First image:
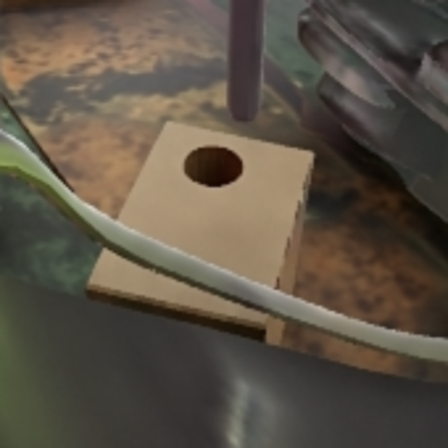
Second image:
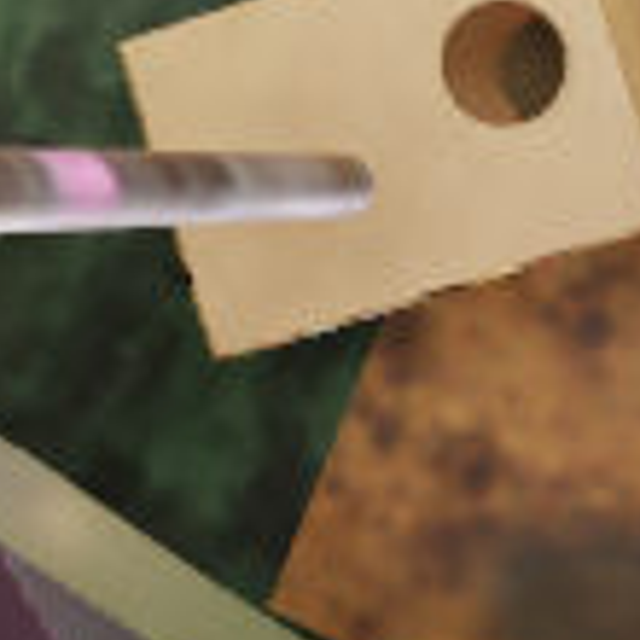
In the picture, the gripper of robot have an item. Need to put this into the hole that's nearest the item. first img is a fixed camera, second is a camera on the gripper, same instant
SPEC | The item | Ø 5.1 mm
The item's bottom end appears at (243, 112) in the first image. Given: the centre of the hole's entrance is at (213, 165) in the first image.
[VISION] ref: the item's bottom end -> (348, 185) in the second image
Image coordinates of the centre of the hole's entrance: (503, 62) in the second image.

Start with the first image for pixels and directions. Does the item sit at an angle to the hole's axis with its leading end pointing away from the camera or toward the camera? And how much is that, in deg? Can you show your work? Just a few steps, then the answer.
If it were straight, the item would be seen about 52° from end-on
It's seen about 47° from end-on
Its tail end leans 52 - 47 = 5° toward the camera, so its leading end points away from the camera
Final answer: Away, 5°
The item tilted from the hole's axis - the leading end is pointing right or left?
Right
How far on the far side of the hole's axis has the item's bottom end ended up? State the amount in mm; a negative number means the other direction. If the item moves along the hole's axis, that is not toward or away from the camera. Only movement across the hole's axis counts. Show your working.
Leading end at (243, 112), hole at (213, 165)
Gap along the axis ≈ 22.7 mm
Pushed straight in, it lands at (234, 218)
Its miss has a component of 51.2 px toward the camera
Scale that way ≈ 3.96 px/mm
Offset = 51.2 / 3.96 = 12.9 mm
Final answer: -12.9
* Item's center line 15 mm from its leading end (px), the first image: (246, 32)
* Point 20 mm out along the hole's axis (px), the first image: (219, 75)
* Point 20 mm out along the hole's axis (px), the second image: (464, 56)
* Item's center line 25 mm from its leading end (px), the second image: (245, 186)
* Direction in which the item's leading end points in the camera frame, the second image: [0.34, 0.07, 0.94]
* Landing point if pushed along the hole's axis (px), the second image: (400, 181)
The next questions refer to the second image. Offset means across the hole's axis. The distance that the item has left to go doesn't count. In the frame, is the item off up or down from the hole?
down
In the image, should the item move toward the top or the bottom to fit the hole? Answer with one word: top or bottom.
top
